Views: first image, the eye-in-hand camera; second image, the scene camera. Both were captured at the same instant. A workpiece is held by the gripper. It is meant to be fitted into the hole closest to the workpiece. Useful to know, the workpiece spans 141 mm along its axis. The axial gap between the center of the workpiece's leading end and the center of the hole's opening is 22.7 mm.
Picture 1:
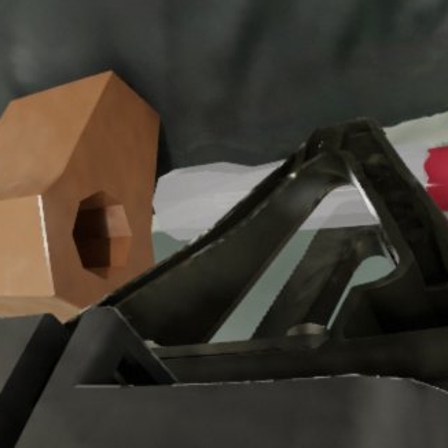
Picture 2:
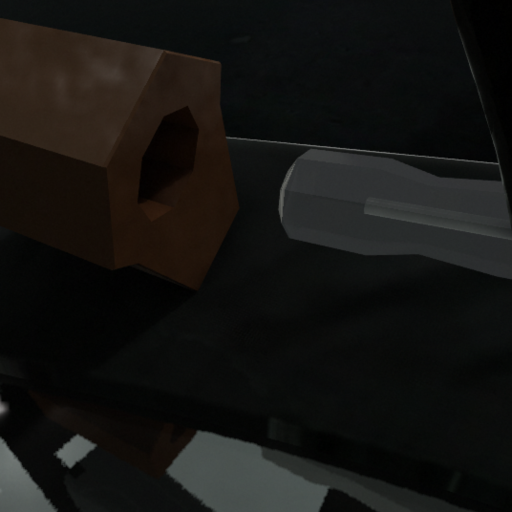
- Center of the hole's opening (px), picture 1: (103, 234)
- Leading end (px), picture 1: (170, 205)
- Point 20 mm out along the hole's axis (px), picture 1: (165, 229)
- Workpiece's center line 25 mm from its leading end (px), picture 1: (257, 197)
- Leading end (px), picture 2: (289, 191)
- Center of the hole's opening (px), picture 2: (169, 164)
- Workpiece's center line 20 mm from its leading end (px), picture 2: (403, 211)
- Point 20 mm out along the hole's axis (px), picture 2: (264, 192)
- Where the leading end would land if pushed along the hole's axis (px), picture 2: (182, 161)
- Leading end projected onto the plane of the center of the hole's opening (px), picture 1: (99, 213)
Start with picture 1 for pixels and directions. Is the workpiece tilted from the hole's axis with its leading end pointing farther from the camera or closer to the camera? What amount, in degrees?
6.1 degrees farther
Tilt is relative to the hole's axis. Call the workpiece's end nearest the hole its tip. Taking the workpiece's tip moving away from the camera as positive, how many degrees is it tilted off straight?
6.1°
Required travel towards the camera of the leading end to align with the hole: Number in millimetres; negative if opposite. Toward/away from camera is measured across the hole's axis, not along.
-0.7
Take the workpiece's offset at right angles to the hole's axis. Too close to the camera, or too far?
Too close.
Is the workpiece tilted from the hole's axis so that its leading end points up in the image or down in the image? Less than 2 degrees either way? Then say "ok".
ok
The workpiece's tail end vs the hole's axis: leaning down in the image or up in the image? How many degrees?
1.4 degrees down
